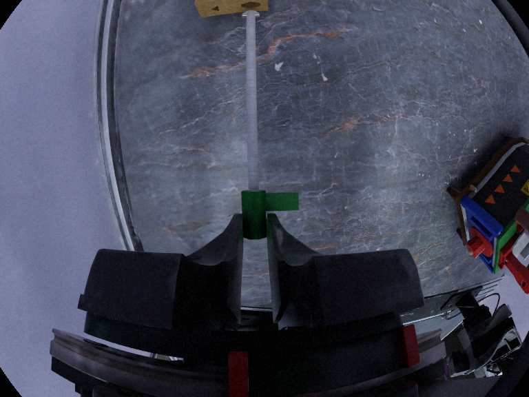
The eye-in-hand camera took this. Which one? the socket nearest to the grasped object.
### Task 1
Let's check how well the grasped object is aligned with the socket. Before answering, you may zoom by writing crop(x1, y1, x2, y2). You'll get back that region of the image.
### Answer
crop(180, 0, 280, 100)
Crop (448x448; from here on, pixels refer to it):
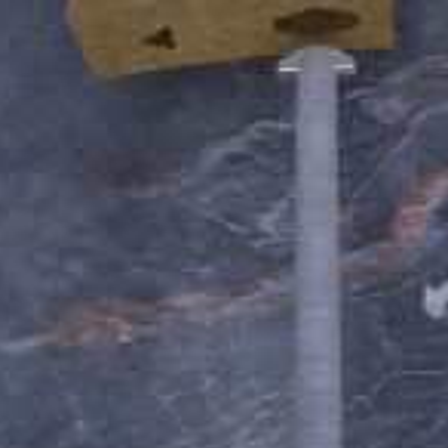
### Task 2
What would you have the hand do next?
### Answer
It's lined up and straight, so push it straight in.
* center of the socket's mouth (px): x=316, y=22
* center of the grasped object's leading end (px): x=316, y=49
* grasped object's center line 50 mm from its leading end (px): x=317, y=261
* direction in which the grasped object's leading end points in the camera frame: [-0.03, -0.99, -0.12]
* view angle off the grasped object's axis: 46.9°
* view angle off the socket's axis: 45.5°
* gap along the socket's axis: 7.3 mm
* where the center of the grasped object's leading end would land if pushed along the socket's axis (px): x=316, y=23
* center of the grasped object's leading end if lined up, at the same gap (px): x=317, y=47
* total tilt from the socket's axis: 0.7°
